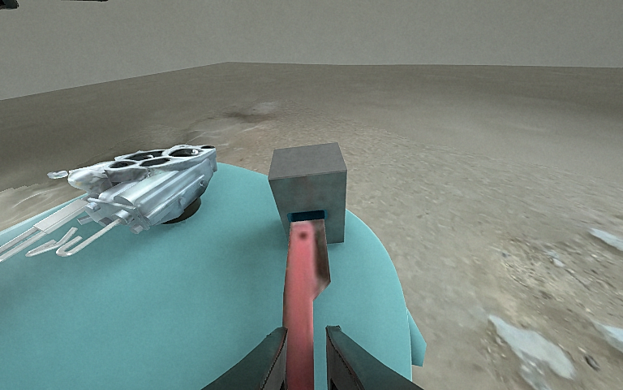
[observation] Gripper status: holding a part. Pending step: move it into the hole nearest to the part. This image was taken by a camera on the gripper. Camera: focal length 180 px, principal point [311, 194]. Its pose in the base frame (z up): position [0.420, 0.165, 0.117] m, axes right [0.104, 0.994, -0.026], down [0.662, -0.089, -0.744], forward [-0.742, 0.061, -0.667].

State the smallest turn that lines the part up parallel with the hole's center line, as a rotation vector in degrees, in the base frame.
[0, -7, 1]
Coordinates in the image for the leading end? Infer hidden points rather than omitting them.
[307, 221]
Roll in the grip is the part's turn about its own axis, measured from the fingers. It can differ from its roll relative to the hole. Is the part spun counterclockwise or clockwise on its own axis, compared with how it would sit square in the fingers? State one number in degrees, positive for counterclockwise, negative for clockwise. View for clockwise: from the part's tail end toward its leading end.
3
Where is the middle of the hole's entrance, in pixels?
[307, 216]
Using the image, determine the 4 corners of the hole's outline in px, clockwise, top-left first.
[289, 213], [324, 209], [325, 218], [291, 222]
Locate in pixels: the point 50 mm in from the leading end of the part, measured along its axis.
[311, 344]
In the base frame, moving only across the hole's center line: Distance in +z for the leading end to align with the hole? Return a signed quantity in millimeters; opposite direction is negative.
-1.7
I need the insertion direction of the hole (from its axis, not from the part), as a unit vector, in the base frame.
[-1.00, 0.06, 0.00]
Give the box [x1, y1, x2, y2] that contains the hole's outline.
[289, 209, 325, 222]
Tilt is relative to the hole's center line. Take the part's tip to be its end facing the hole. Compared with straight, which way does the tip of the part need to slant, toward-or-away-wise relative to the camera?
Away from the camera
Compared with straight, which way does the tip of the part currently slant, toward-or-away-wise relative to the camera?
Toward the camera
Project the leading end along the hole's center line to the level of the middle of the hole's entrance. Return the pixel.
[307, 214]
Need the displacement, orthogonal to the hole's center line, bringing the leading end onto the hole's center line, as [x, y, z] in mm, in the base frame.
[0.0, 0.2, -1.7]
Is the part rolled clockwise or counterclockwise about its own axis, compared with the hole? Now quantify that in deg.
Clockwise, 4°
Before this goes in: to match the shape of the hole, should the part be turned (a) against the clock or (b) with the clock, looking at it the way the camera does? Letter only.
a
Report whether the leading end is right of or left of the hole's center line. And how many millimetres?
Left, 0.2 mm
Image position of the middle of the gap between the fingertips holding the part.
[306, 346]
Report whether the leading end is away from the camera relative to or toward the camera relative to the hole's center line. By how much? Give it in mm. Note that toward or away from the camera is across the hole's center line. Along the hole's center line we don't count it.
Toward, 1.7 mm
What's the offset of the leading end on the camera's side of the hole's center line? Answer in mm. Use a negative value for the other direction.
1.7
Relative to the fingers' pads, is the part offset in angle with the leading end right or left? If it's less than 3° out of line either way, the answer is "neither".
neither
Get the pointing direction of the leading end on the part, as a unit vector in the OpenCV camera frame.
[-0.04, -0.75, 0.66]
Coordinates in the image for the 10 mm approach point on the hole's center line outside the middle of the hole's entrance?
[308, 230]
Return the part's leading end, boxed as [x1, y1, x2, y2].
[290, 217, 323, 224]
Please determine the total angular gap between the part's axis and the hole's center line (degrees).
7°
